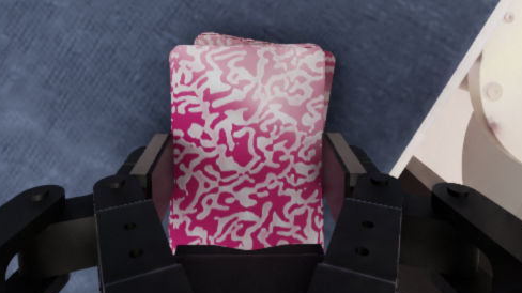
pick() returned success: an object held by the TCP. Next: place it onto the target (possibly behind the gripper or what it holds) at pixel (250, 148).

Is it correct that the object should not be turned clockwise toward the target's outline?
No
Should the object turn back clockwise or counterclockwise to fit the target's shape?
clockwise
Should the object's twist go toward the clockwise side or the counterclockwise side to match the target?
clockwise
